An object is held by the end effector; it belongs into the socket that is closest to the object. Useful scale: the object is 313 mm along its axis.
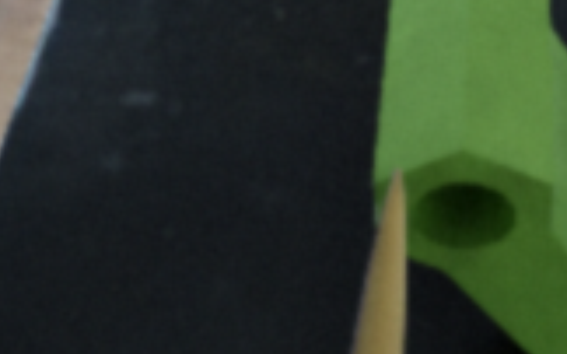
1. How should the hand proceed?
Tilt the object's tail end 6° further from the camera, pivoting on its leading end. Move the object 6.2 mm to the right and 7.8 mm further from the camera. Then push it straight in.
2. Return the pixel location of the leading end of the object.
[398, 170]
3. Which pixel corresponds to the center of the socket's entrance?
[464, 216]
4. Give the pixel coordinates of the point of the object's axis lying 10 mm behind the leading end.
[389, 260]
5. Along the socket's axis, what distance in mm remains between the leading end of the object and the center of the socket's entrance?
1.4 mm
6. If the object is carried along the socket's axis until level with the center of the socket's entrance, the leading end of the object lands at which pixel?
[399, 157]
